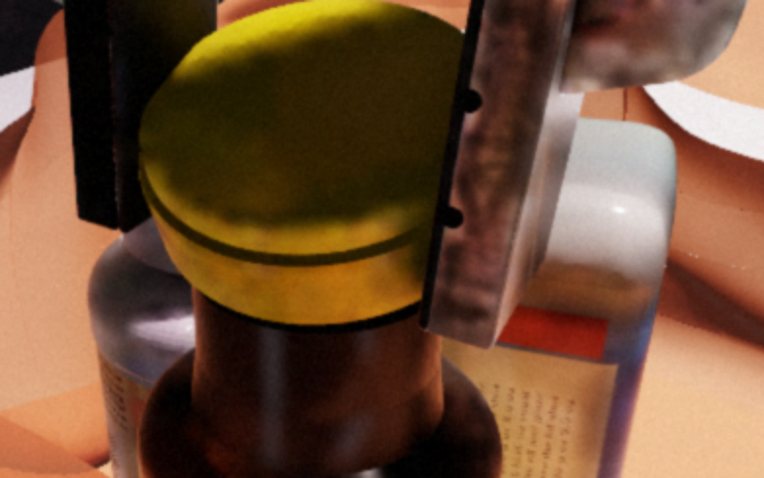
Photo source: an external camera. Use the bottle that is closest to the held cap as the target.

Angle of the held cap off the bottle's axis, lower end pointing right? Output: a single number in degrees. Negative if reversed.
6

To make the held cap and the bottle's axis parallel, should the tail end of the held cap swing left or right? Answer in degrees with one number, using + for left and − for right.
-6

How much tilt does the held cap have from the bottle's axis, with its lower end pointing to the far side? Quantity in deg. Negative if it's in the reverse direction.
20

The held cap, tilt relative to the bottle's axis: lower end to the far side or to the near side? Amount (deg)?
20 degrees to the far side

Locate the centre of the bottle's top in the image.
(316, 264)

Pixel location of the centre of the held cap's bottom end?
(321, 191)

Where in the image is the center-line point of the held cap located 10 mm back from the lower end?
(314, 127)

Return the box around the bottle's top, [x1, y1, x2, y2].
[191, 210, 448, 333]

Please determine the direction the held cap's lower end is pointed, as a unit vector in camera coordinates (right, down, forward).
[0.22, 0.64, 0.73]

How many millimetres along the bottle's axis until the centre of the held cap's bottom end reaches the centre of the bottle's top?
9.9 mm

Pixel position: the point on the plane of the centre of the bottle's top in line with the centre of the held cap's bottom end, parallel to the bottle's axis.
(320, 263)
